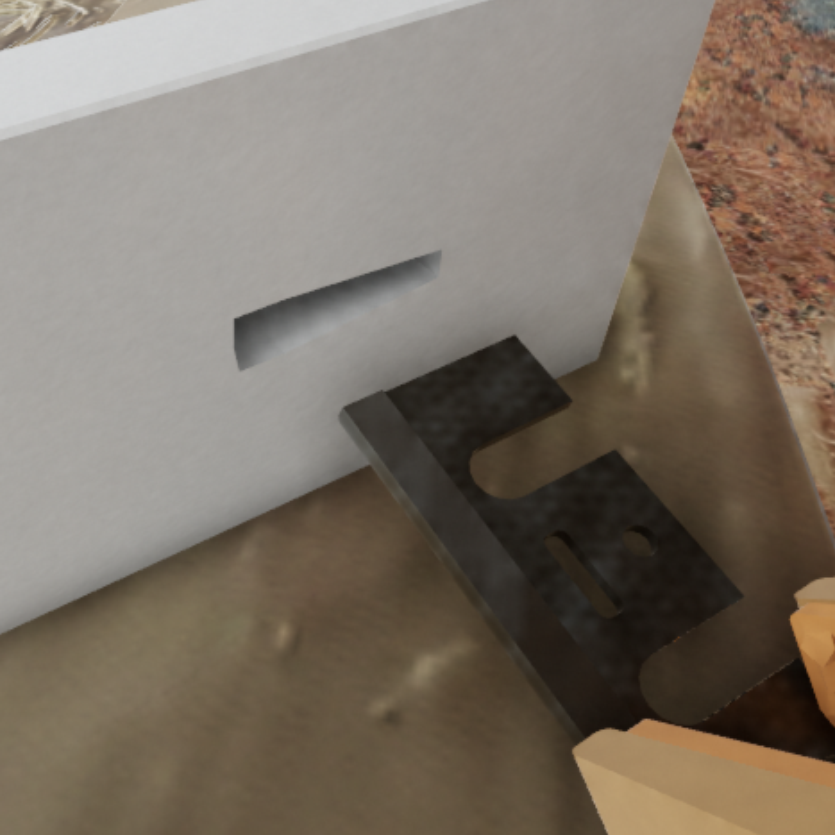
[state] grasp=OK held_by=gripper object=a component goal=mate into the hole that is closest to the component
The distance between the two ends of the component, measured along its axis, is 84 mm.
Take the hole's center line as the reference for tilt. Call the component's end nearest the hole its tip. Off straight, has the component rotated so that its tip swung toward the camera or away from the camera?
Toward the camera
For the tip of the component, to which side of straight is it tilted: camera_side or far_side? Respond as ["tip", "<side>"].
["tip", "camera_side"]
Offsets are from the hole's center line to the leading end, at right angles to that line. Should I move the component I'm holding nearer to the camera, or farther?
I should move it nearer.
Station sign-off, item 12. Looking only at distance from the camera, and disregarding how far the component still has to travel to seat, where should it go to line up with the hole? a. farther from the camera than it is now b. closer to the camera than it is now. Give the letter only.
b
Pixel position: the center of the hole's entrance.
(341, 305)
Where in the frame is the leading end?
(428, 375)
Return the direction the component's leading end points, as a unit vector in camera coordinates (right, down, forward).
[-0.50, -0.79, 0.36]
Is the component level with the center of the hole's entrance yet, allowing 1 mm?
No
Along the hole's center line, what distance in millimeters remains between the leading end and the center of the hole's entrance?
14 mm
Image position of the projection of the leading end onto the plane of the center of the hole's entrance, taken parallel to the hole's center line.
(361, 315)
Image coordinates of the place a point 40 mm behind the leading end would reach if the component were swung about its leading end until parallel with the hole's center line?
(703, 625)
